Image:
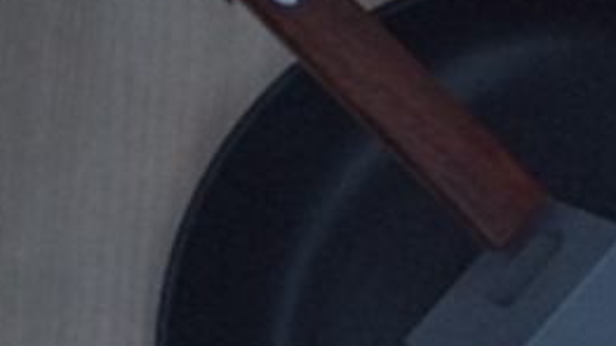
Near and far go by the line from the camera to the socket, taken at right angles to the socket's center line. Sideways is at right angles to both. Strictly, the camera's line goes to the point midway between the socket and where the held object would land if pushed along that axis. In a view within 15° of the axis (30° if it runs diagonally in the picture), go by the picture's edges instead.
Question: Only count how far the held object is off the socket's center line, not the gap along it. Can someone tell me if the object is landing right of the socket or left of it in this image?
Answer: It's landing right of it.

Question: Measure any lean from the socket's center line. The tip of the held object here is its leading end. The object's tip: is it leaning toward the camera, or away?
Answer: toward

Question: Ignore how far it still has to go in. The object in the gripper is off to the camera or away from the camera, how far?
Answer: Away from the camera, 8.6 mm.
